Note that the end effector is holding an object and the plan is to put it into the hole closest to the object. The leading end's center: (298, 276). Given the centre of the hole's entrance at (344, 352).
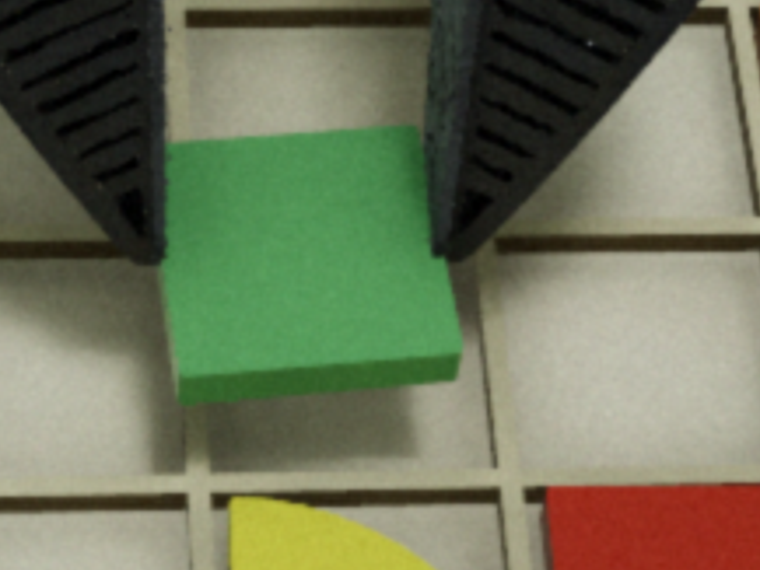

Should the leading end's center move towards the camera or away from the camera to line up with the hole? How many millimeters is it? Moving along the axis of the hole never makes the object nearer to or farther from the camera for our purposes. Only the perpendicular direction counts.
away, 2.3 mm

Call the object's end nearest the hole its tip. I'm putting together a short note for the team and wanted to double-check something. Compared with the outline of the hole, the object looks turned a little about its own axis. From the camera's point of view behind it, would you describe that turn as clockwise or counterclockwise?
Counterclockwise

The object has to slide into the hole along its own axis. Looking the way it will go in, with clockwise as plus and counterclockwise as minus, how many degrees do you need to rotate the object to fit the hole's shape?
+5°

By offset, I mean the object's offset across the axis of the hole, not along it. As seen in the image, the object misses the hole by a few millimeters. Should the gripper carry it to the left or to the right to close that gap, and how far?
To the right, 5.5 mm

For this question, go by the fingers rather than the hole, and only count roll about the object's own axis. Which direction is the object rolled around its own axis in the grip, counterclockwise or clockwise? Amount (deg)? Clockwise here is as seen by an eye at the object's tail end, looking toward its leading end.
counterclockwise, 5°

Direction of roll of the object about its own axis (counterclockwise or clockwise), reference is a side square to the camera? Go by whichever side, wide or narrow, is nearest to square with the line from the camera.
counterclockwise
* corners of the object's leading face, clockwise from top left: (142, 174), (412, 153), (458, 381), (177, 405)
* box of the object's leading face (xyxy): [142, 153, 458, 405]
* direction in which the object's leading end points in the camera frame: [-0.08, 0.53, 0.84]
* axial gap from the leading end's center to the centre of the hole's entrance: 14.9 mm
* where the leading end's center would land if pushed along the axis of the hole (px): (287, 363)
